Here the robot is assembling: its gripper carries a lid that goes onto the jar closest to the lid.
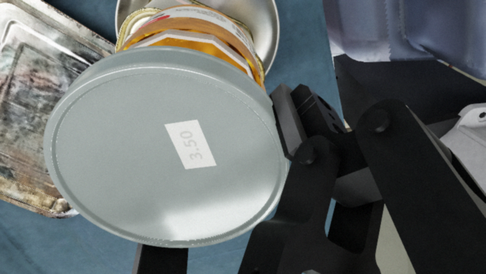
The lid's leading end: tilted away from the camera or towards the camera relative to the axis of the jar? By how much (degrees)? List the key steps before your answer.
If it were straight, the lid would be seen about 34° from end-on
It's seen about 40° from end-on
Its back end leans 40 - 34 = 6° away from the camera, so its leading end points towards the camera
Final answer: 6° towards
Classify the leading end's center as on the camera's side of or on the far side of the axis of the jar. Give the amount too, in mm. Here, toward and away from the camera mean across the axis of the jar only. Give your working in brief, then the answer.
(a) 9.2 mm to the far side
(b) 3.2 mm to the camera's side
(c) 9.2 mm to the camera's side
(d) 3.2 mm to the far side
Leading end at (175, 153), jar at (184, 114)
Gap along the axis ≈ 39.4 mm
Pushed straight on, it lands at (184, 108)
Its miss has a component of 5.8 px towards the camera
Scale that way ≈ 1.83 px/mm
Offset = 5.8 / 1.83 = 3.2 mm
Final answer: b
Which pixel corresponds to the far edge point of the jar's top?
(171, 175)
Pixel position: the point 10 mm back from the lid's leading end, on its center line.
(171, 170)
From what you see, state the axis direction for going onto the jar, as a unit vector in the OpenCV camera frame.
[-0.06, -0.51, 0.86]
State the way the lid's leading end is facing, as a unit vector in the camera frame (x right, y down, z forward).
[-0.02, -0.59, 0.81]
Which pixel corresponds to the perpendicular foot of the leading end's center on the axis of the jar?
(175, 160)
